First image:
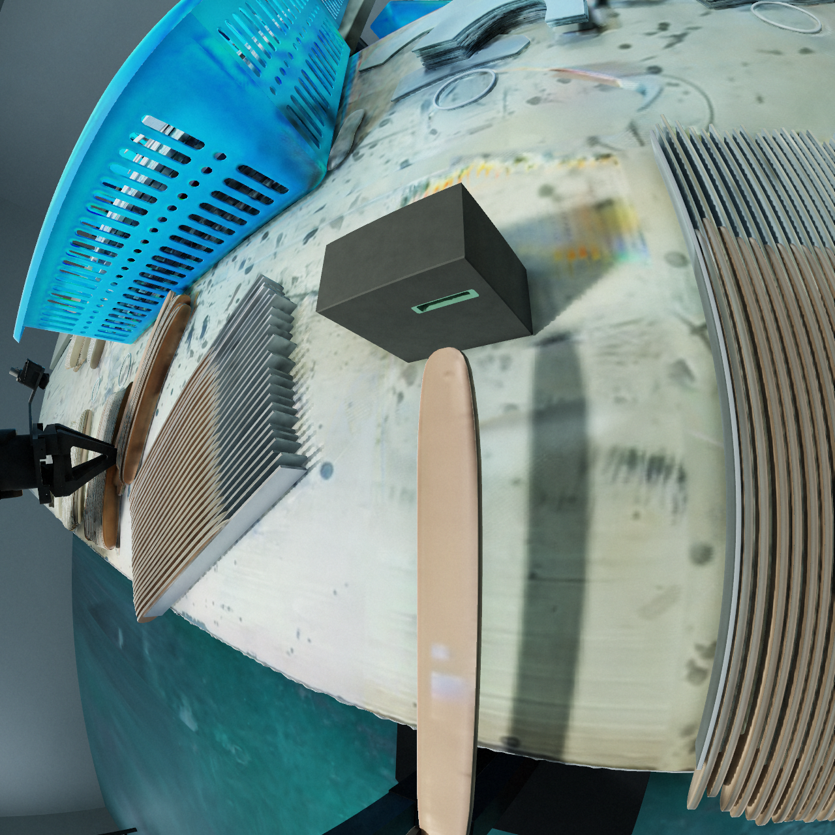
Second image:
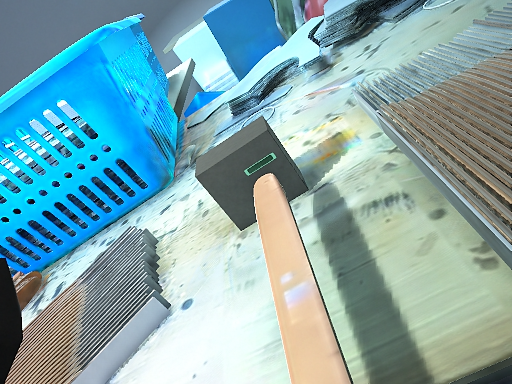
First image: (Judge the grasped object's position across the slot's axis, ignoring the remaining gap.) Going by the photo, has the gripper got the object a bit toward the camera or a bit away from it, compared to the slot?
A bit away from the camera, 2.3 mm.
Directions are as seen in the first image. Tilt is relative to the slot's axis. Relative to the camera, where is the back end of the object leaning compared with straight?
Away from the camera
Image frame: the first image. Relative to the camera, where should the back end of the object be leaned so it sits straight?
Toward the camera
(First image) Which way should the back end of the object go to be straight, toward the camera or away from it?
Toward the camera, by 3°.
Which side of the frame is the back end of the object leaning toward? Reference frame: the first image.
Right
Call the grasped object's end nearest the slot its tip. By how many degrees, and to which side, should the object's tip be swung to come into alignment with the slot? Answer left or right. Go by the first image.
2 degrees, right
